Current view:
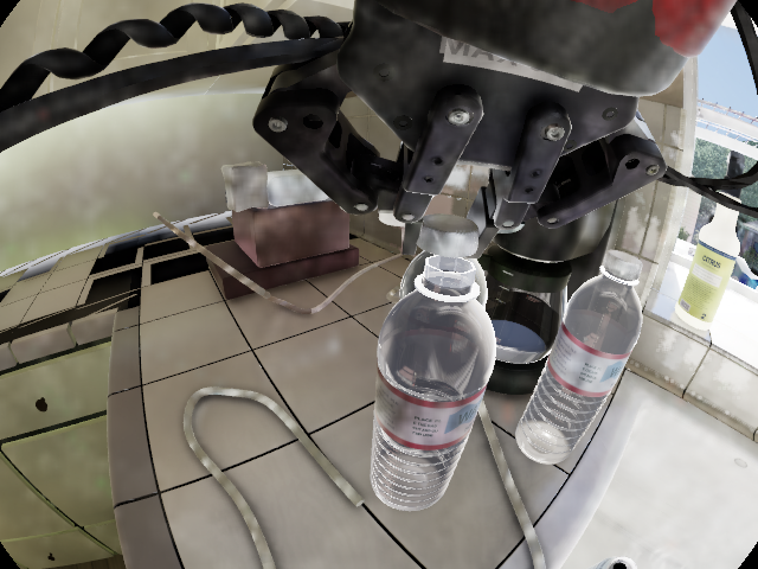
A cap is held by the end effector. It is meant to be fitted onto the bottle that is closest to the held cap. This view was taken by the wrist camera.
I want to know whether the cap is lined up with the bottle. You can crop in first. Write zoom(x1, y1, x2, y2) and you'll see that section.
zoom(370, 190, 490, 310)
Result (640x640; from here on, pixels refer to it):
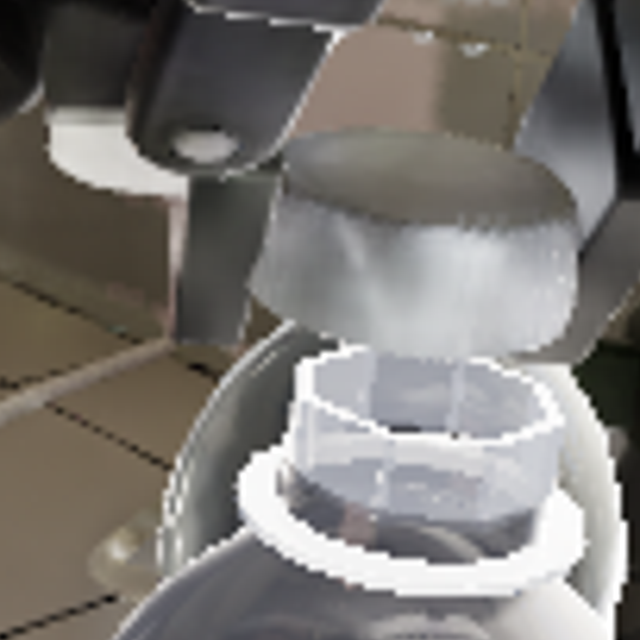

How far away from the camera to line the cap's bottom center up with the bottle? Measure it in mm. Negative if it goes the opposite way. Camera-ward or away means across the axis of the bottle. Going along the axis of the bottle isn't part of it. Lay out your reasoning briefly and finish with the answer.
Bottom at [407, 291], bottle at [429, 390]
Gap along the axis ≈ 6.2 mm
Pushed straight on, it lands at [399, 354]
Its miss has a component of 31.5 px away from the camera
Scale that way ≈ 3.83 px/mm
Offset = 31.5 / 3.83 = 8.2 mm
=> -8.2

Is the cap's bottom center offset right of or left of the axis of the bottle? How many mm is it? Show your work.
Bottom at [407, 291], bottle at [429, 390]
Gap along the axis ≈ 6.2 mm
Pushed straight on, it lands at [399, 354]
Its miss has a component of 34.5 px left
Scale that way ≈ 11.06 px/mm
Offset = 34.5 / 11.06 = 3.1 mm
=> left, 3.1 mm

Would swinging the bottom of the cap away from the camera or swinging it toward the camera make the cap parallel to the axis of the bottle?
toward

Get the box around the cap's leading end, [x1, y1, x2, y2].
[245, 231, 569, 362]

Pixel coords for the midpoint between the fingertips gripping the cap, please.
[373, 264]

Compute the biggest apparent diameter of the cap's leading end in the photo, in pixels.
327 px

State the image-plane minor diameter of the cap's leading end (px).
123 px

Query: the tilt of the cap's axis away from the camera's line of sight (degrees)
68°

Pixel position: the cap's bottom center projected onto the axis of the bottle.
[438, 324]

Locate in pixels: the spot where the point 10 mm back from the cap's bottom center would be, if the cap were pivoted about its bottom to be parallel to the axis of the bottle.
[420, 185]
